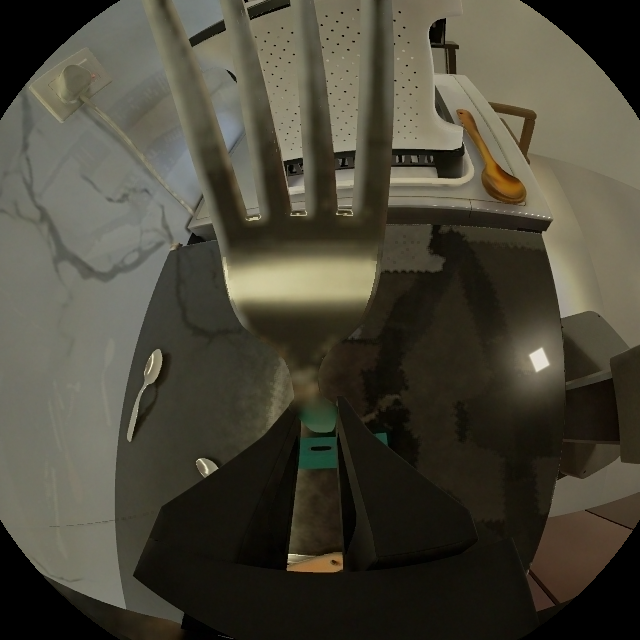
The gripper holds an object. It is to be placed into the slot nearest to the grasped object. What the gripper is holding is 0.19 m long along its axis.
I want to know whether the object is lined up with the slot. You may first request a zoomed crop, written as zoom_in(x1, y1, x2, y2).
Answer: zoom_in(270, 350, 390, 470)
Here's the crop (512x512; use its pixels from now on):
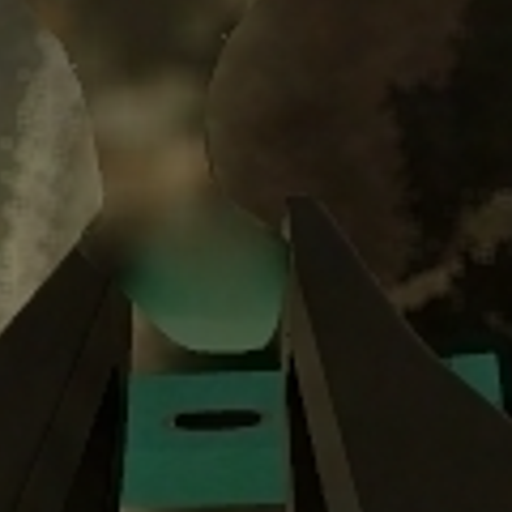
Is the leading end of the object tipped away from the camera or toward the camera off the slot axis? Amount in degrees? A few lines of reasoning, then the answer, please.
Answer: If it were straight, the object would be seen about 24° from end-on
It's seen about 7° from end-on
Its back end leans 24 - 7 = 17° toward the camera, so its leading end points away from the camera
=> away, 17°
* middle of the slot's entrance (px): (216, 420)
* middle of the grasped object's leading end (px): (226, 348)
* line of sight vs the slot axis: 20°
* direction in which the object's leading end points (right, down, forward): [0.05, 0.52, 0.85]
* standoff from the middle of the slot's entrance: 32.2 mm
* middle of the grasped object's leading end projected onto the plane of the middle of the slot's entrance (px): (244, 419)
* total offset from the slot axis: 5.0 mm
